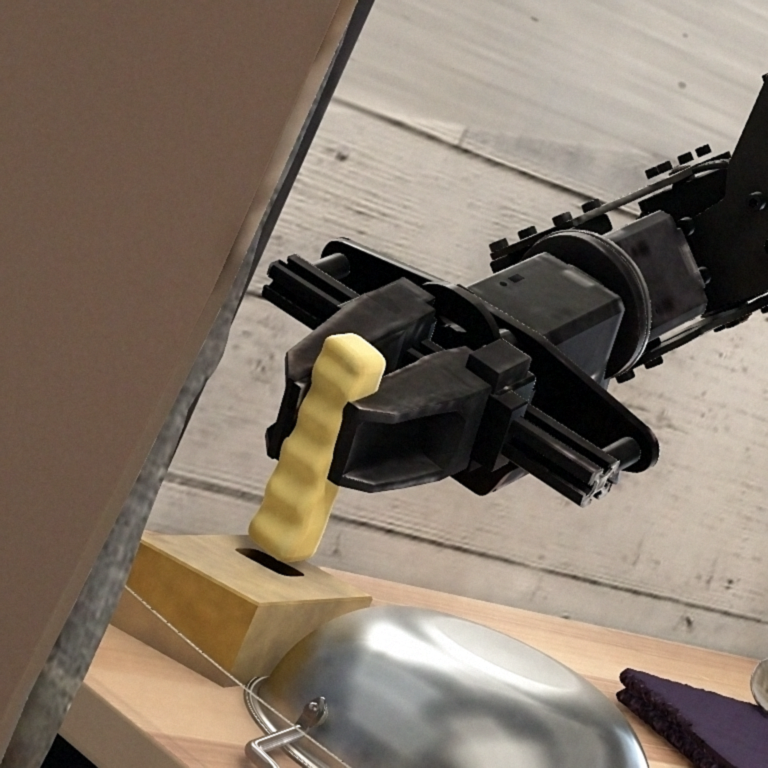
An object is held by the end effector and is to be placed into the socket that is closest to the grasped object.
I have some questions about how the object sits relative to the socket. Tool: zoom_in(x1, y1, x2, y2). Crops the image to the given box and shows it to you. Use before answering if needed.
zoom_in(170, 340, 440, 610)
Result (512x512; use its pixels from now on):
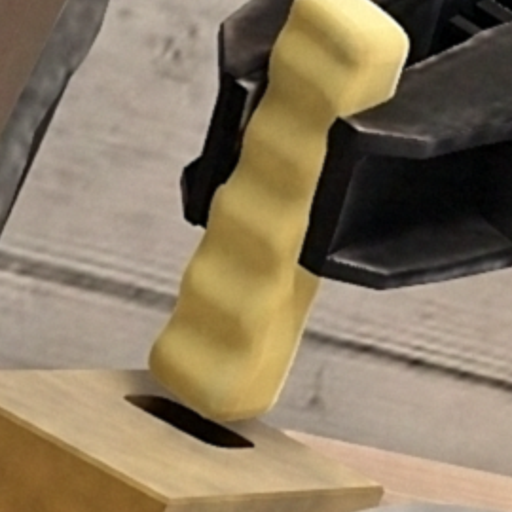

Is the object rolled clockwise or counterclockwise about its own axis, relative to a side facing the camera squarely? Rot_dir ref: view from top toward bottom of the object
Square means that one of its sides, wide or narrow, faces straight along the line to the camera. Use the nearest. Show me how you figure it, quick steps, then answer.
Across its bottom, its midline runs from (168,366) to (243,427)
Square to the camera, that would run from (153,376) to (257,416)
So it's rolled about 35° clockwise
Final answer: Clockwise

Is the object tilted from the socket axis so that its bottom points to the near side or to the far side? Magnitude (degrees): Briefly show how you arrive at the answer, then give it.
If it were straight, the object would be seen about 79° from end-on
It's seen about 63° from end-on
Its top leans 79 - 63 = 16° to the near side, so its bottom points to the far side
Final answer: 16 deg to the far side

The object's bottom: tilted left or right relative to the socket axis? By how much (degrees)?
2 deg right

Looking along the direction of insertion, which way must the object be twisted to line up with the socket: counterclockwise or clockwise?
counterclockwise

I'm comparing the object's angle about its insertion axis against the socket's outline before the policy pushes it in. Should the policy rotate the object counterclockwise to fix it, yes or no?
Yes.

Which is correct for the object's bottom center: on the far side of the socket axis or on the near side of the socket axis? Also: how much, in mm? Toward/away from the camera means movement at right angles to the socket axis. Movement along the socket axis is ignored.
0.7 mm to the far side

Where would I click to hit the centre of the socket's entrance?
(189,421)

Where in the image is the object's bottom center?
(205,396)

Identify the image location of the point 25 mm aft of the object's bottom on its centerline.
(273,222)

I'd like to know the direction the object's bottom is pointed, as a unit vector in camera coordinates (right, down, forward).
[-0.34, 0.85, 0.40]

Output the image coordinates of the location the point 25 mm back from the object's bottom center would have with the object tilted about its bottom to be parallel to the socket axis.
(285,208)
